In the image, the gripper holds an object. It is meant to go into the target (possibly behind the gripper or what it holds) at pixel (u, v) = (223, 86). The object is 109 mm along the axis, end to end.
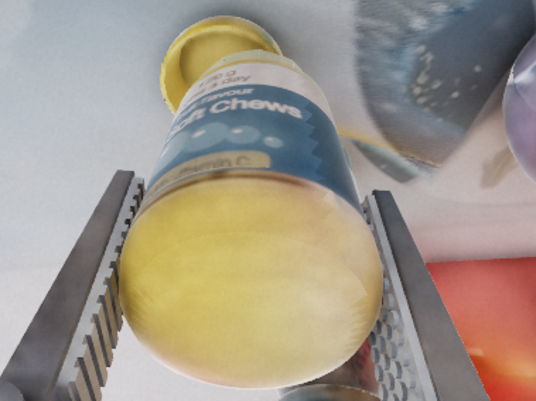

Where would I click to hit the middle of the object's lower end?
(254, 107)

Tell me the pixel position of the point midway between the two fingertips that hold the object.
(251, 203)

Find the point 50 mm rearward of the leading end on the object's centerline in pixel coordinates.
(252, 174)

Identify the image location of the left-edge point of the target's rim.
(164, 80)

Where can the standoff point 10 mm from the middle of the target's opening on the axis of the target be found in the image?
(221, 97)

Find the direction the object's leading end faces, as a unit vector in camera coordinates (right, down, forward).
[0.03, -0.50, 0.86]

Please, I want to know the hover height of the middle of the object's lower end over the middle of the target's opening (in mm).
19 mm

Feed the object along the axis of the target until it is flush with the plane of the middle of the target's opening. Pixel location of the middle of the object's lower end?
(254, 85)

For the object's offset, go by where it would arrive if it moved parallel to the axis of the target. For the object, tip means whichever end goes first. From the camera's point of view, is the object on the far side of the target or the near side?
The near side

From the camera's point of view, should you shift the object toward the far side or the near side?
The far side

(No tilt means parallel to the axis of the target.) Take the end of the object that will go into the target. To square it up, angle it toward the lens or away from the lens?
Toward the lens

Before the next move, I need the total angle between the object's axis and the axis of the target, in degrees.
6 degrees
